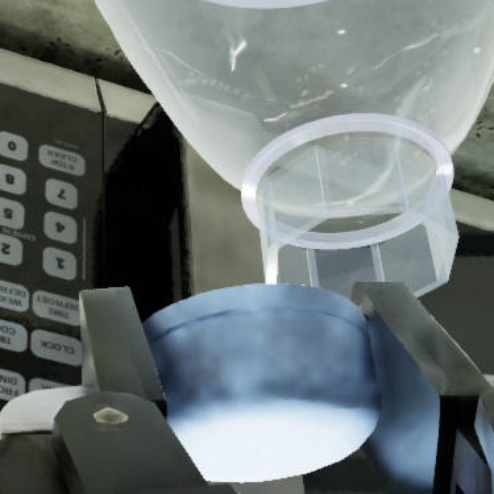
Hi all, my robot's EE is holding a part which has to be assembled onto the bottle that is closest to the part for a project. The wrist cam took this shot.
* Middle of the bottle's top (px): [359, 265]
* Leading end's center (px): [244, 339]
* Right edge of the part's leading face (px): [366, 322]
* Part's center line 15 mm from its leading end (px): [259, 440]
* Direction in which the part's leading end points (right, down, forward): [-0.02, -0.85, 0.53]
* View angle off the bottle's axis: 55°
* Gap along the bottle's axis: 10.8 mm
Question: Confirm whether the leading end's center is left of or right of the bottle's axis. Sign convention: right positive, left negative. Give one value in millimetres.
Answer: -16.6
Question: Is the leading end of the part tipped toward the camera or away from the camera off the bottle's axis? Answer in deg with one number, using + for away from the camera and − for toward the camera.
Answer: -6
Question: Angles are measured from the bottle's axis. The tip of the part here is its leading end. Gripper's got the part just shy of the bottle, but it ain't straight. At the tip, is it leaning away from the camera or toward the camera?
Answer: Toward
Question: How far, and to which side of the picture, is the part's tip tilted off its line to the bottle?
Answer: 3° to the left
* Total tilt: 6°
